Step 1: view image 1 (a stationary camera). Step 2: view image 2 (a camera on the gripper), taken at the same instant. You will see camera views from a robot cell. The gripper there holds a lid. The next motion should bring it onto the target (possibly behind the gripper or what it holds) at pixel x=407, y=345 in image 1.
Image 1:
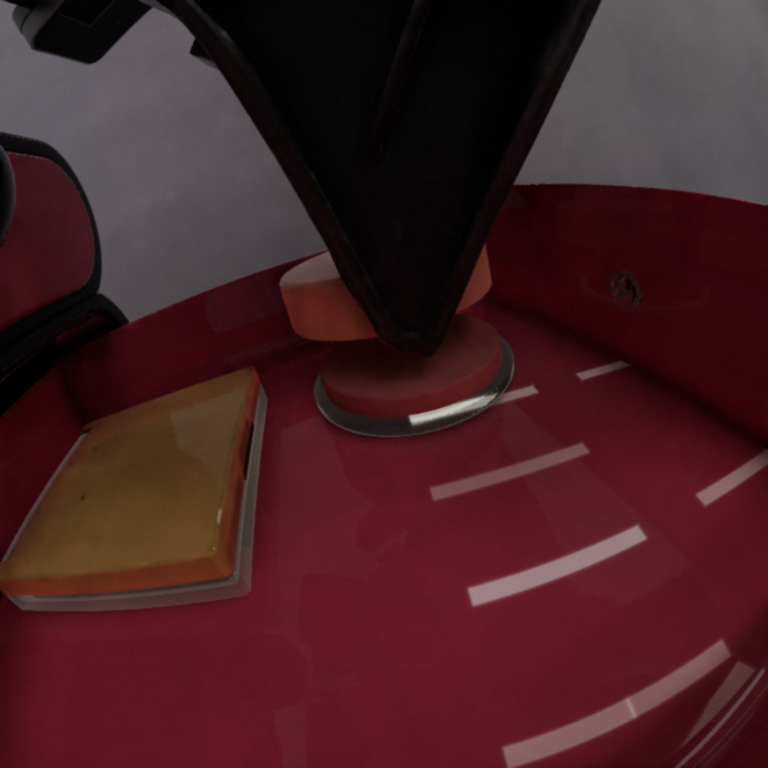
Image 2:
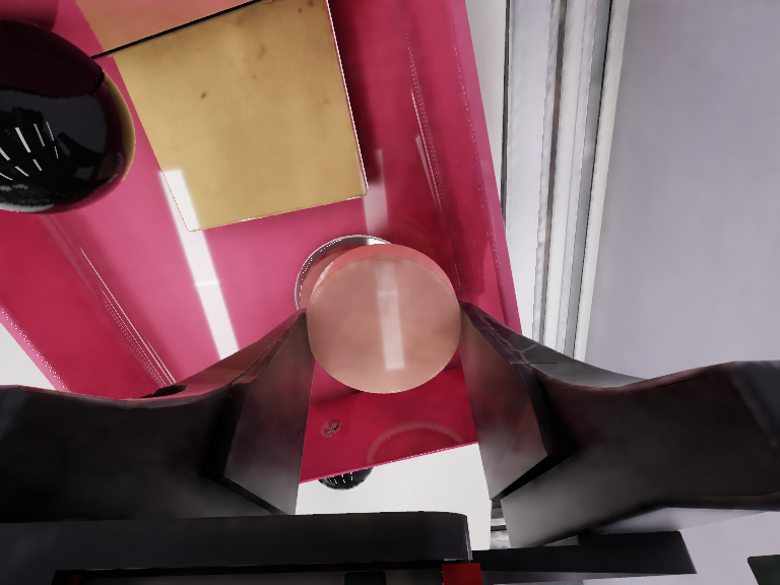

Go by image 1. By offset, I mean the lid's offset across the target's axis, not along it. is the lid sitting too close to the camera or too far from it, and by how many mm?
too far from the camera, 9.8 mm

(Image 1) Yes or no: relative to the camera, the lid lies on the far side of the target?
Yes

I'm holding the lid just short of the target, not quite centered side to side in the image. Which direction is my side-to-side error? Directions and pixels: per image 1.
Leftward.
